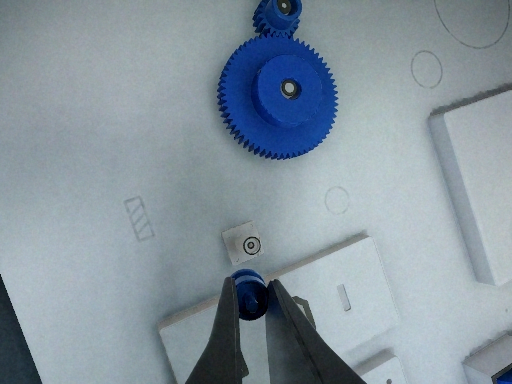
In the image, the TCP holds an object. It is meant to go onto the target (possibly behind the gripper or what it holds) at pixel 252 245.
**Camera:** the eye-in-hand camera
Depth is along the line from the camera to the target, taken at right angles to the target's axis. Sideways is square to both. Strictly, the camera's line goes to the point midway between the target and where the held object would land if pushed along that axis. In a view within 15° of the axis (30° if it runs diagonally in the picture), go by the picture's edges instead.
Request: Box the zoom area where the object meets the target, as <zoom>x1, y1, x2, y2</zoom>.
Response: <zoom>190, 210, 310, 330</zoom>
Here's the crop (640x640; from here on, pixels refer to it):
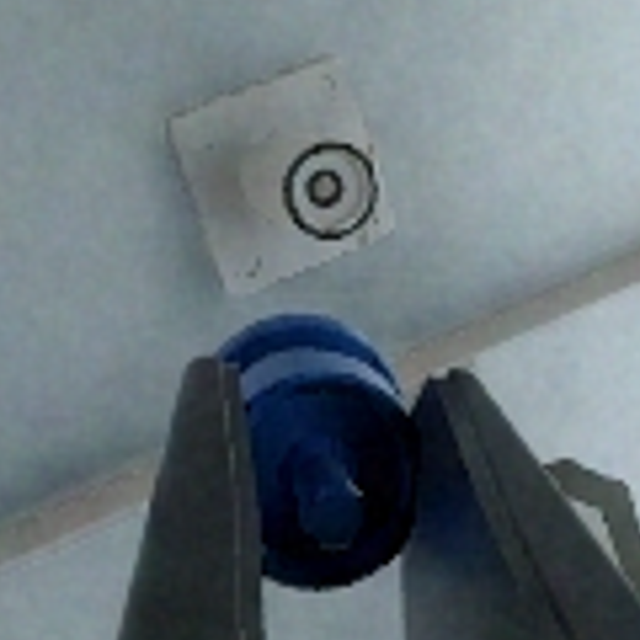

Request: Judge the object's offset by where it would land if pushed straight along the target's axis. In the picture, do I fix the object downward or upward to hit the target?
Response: Fix it upward in the picture.

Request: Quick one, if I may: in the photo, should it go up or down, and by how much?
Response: Up, 16.5 mm

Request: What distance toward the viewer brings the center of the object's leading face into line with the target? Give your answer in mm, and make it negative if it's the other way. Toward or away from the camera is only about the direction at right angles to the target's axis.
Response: -4.7

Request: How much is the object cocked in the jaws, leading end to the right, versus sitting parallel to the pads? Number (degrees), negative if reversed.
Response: 0

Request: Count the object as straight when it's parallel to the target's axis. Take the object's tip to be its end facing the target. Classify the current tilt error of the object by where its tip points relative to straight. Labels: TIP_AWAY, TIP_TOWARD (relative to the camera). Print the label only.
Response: TIP_AWAY

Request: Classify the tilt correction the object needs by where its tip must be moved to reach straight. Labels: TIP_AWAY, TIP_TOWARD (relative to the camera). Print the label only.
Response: TIP_TOWARD

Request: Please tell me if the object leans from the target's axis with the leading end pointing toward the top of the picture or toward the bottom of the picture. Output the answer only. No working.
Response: Up

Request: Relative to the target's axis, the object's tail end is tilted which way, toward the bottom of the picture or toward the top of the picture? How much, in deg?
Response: 7° down
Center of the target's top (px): x=332, y=190
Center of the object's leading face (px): x=295, y=418
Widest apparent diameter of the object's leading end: 217 px
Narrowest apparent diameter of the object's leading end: 209 px
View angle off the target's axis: 18°
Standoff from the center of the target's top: 29.9 mm
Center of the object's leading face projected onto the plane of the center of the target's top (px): x=197, y=346
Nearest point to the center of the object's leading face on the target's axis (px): x=455, y=228
